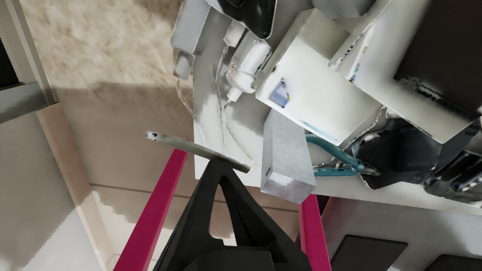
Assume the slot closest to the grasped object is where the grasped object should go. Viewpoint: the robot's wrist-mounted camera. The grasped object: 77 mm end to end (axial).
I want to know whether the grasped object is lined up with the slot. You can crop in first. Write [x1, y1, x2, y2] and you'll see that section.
[200, 130, 300, 230]
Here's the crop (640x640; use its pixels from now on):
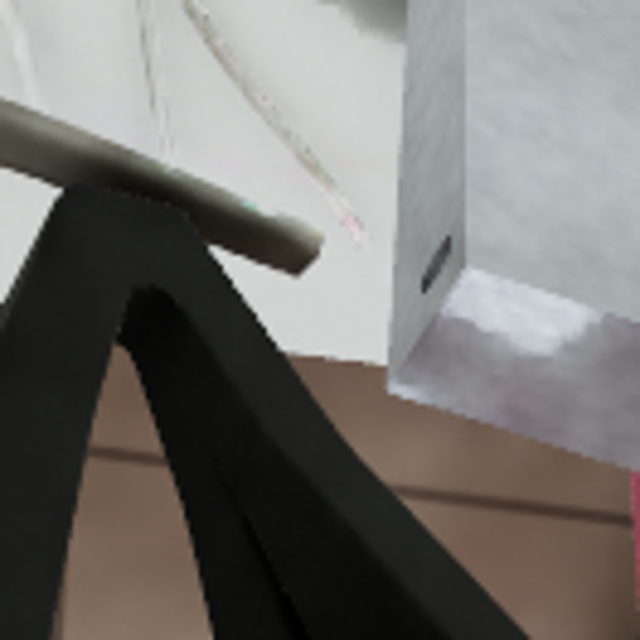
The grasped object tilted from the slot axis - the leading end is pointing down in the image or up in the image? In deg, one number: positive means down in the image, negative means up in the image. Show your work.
Leading end at (318, 257)
30 mm back along its center line: (70, 167)
If it were straight, that would be at (67, 174)
The difference has a component of 7.3 px up in the image
At about 9.05 px/mm, that's 7.3 / 9.05 = 0.8 mm
Its tail end leans asin(0.8 / 30) = 2° that way, so its leading end points down in the image
Final answer: 2
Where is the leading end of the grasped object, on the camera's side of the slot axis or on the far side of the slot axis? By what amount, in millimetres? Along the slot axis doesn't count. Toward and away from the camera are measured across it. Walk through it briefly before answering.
Leading end at (318, 257), slot at (436, 264)
Gap along the axis ≈ 15.0 mm
Pushed straight in, it lands at (440, 297)
Its miss has a component of 14.1 px towards the camera
Scale that way ≈ 2.42 px/mm
Offset = 14.1 / 2.42 = 5.8 mm
Final answer: camera's side, 5.8 mm
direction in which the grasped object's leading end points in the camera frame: [0.92, 0.36, 0.17]
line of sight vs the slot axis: 74 degrees
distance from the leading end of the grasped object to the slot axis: 6.8 mm
